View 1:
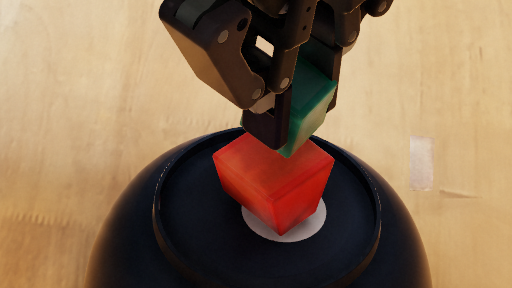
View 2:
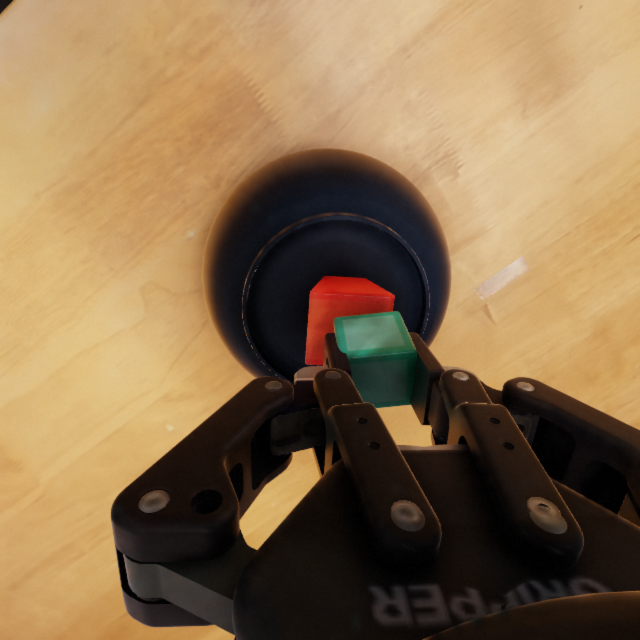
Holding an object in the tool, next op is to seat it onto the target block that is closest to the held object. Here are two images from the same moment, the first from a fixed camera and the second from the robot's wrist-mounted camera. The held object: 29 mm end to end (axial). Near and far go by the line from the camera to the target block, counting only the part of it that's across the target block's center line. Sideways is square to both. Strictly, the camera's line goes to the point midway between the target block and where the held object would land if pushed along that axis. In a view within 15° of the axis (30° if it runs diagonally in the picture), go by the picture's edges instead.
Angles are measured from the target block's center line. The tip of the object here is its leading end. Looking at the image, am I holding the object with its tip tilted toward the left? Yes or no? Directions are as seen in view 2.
No

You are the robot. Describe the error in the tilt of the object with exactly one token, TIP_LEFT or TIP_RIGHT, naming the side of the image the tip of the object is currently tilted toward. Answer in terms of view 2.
TIP_RIGHT

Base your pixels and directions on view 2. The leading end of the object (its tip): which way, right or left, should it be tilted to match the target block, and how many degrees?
Left, 5°

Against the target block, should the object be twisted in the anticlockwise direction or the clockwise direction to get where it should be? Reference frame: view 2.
clockwise

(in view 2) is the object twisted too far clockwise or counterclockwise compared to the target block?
counterclockwise

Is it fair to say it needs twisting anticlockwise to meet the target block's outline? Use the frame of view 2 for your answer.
No

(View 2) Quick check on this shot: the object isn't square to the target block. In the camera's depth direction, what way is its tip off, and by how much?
Toward the camera, 9°

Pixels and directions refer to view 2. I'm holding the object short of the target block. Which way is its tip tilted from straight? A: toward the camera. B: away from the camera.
A

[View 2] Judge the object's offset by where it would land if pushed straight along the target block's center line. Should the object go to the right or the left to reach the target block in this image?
The left

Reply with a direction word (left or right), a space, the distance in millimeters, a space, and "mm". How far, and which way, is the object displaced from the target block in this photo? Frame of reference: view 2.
right 6.2 mm

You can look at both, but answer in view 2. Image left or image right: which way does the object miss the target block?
Image right
